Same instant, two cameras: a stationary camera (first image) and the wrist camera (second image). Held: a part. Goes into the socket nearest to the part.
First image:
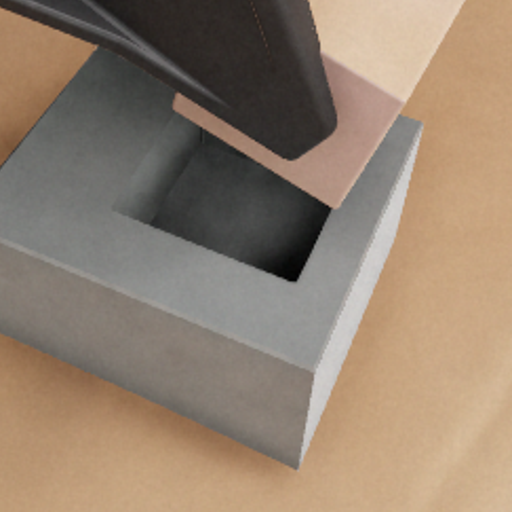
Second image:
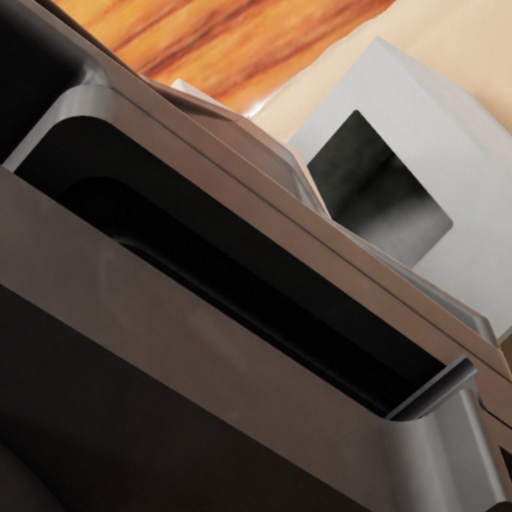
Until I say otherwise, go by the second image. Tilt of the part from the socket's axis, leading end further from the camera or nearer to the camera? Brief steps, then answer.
If it were straight, the part would be seen about 41° from end-on
It's seen about 51° from end-on
Its back end leans 51 - 41 = 10° further from the camera, so its leading end points nearer to the camera
So: Nearer
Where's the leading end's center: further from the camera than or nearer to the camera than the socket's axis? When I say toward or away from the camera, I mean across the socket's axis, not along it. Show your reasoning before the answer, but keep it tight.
The second image: leading end at (267,258), socket at (344,227)
The first image: leading end at (296,95), socket at (243,170)
Let g be the gap along the axis, d the offset away from the second image's camera, and s the offset downward in the second image
s ≈ 8.9 mm
In the second image it looks 10.8 mm out along the axis: 0.6 g + 0.8 d - 0.04 s = 10.8
In the first image it looks 7.7 mm across the axis (right is positive): 0.99 d - 0.15 s = 7.7
Solving: g = 6.4 mm, d = 9.1 mm
So: Further
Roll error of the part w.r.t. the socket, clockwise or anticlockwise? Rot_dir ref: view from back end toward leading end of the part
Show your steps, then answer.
Across its leading end, its midline runs from (212,311) to (325,202)
Matched to the socket, that would run from (214,315) to (323,199)
So it's rolled about 4° clockwise
So: Clockwise
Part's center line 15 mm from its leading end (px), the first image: (324,37)
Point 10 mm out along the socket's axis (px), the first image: (245,128)
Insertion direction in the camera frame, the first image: [-0.06, 0.66, 0.75]
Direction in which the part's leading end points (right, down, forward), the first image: [-0.26, 0.53, 0.81]
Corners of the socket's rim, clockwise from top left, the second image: (356,108), (455,223), (332,352), (250,230)
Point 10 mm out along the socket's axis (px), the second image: (309,215)
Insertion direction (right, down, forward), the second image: [0.64, 0.20, 0.74]
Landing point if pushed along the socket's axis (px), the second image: (290,264)
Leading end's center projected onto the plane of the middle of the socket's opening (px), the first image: (293,122)
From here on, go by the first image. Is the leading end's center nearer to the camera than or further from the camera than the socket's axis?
Further
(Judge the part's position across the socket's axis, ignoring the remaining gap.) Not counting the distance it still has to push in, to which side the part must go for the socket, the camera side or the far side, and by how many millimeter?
To the camera side, 10.5 mm.
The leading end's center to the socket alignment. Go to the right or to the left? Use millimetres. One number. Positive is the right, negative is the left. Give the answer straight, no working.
-7.3
